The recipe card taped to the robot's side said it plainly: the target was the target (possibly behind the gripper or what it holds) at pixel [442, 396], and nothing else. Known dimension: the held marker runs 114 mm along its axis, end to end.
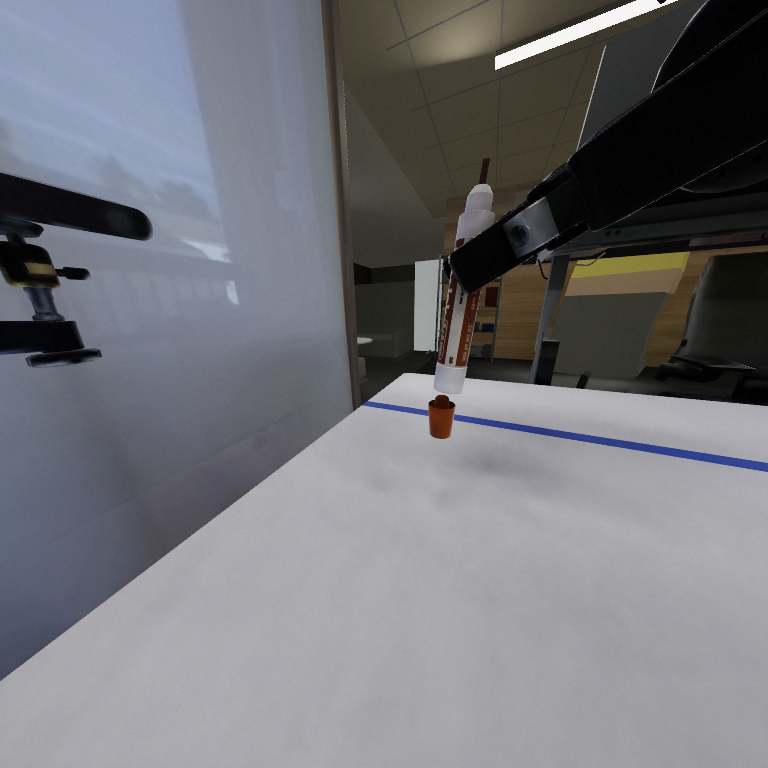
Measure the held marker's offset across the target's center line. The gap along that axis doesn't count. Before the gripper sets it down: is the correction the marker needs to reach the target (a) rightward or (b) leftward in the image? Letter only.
b
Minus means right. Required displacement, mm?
3.1 mm
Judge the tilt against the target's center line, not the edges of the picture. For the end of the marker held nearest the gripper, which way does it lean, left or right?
right
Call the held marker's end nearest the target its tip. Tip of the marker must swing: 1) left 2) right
2
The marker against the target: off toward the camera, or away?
toward the camera
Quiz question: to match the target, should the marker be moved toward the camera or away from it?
Away from it
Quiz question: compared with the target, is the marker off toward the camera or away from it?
Toward it
